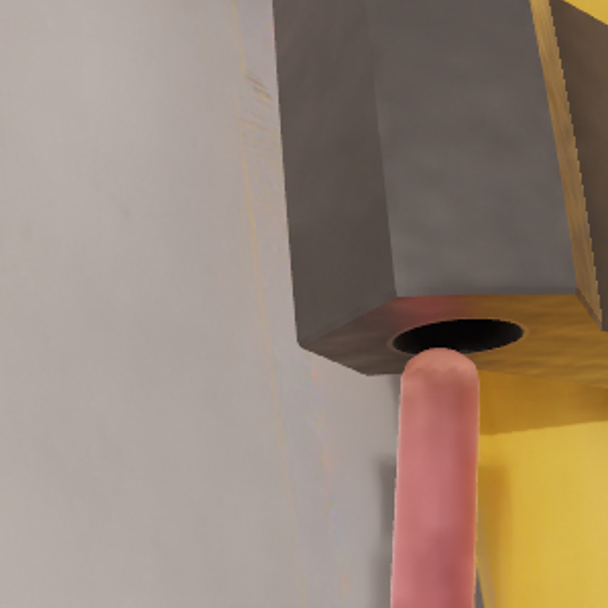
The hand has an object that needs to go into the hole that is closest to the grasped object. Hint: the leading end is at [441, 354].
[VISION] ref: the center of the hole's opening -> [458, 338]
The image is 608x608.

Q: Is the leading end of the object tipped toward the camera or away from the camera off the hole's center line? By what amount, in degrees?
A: Away, 9 deg
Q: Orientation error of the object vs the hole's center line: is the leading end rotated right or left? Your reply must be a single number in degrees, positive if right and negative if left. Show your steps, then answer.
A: Leading end at [441, 354]
10 mm back along its center line: [437, 460]
If it were straight, that would be at [452, 463]
The difference has a component of 14.3 px left
At about 11.67 px/mm, that's 14.3 / 11.67 = 1.2 mm
Its back end leans asin(1.2 / 10) = 7° that way, so its leading end points right
=> 7
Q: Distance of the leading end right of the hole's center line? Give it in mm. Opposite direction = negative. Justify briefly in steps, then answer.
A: Leading end at [441, 354], hole at [458, 338]
Gap along the axis ≈ 1.4 mm
Pushed straight in, it lands at [439, 339]
Its miss has a component of 18.4 px left
Scale that way ≈ 11.41 px/mm
Offset = 18.4 / 11.41 = 1.6 mm
=> -1.6
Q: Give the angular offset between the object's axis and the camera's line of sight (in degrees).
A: 66 deg
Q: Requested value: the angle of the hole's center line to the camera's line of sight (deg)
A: 74 deg
